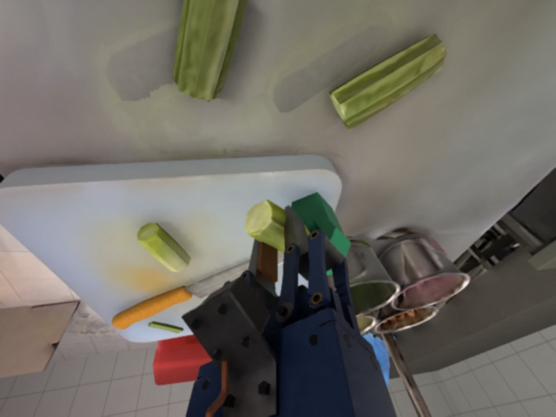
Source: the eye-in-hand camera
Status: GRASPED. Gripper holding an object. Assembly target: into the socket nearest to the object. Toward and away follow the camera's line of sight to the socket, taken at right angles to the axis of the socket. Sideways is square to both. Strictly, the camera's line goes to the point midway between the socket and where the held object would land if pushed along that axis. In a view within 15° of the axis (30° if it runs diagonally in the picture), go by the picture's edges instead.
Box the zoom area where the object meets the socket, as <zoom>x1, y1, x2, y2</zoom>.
<zoom>250, 190, 360, 300</zoom>
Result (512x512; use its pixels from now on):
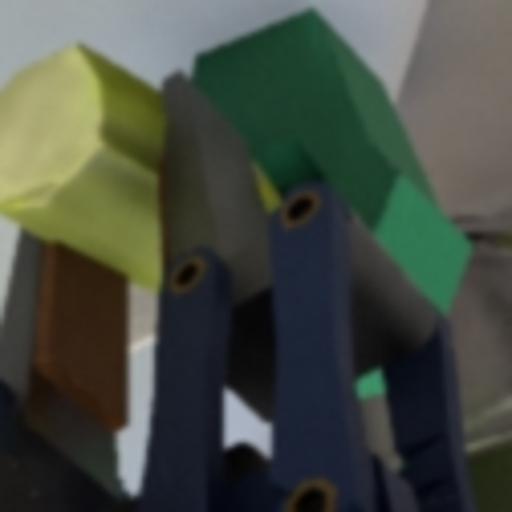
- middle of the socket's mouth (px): (258, 218)
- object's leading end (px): (226, 239)
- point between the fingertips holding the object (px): (139, 164)
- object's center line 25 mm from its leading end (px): (160, 198)
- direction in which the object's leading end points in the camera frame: [0.56, 0.41, 0.72]
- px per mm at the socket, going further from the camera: 3.7
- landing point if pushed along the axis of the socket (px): (237, 247)
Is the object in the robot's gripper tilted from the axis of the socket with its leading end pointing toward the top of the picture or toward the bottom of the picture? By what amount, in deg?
up, 2.6°
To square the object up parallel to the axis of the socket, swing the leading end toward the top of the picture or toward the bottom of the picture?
down
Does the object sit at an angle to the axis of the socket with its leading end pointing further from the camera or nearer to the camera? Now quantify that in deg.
further, 6.0°
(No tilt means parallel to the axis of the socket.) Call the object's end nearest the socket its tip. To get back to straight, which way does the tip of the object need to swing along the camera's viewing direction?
Toward the camera
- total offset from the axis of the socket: 7.6 mm
